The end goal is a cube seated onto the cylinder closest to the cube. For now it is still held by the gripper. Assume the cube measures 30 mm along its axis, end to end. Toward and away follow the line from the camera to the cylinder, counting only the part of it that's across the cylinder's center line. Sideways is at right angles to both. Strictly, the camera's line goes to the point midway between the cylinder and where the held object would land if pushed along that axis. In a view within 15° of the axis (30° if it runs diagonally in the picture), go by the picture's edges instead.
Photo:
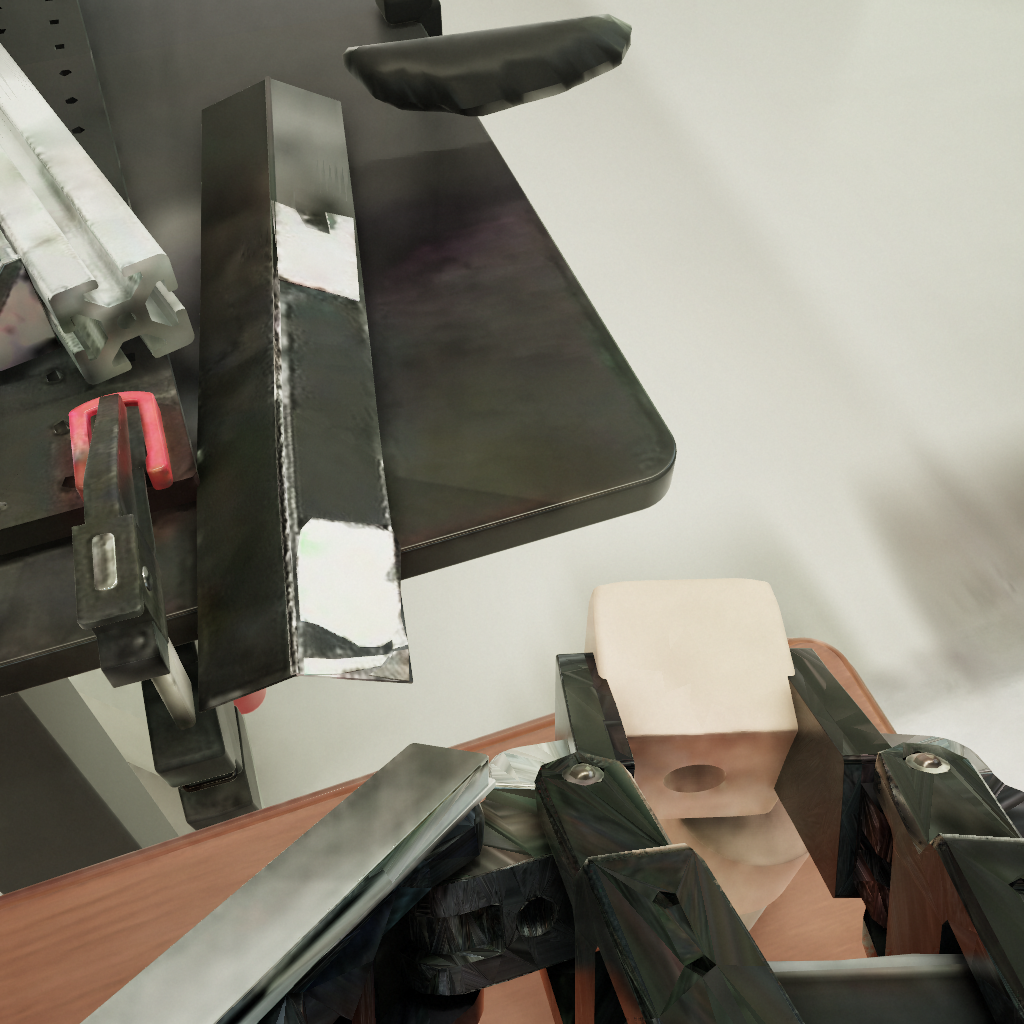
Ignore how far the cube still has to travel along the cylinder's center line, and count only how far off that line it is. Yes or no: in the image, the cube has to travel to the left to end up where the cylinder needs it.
No

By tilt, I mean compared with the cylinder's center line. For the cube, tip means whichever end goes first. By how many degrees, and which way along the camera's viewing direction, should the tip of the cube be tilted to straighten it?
2° away from the camera
